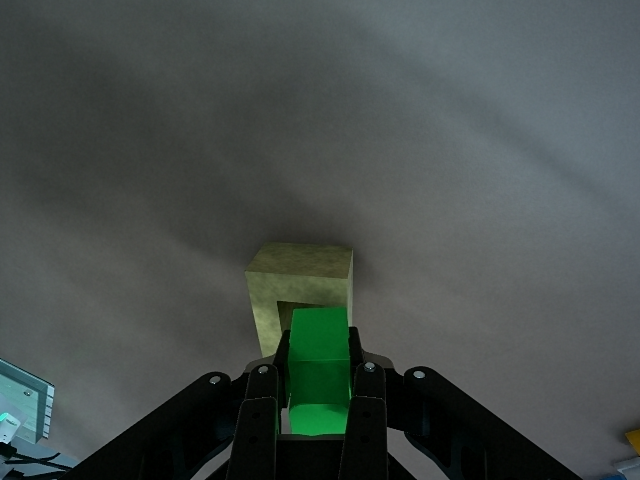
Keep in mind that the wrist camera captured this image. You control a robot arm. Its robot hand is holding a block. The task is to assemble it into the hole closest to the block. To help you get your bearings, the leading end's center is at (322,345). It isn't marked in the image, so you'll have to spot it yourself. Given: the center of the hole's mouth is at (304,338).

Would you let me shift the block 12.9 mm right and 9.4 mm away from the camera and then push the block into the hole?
No. That move goes the wrong way. Tilt the block's back end 10° left and 3° away from the camera, pivoting on its leading end. Move the block 12.9 mm left and 9.4 mm away from the camera. Then push it straight in.

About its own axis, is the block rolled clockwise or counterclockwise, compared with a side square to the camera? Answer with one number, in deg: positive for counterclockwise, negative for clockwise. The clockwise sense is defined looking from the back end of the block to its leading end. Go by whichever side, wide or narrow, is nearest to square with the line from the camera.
3
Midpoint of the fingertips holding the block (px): (321,343)
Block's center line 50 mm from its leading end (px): (322,427)
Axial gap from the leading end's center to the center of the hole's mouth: 9.1 mm
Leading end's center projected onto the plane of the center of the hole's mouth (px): (324,334)
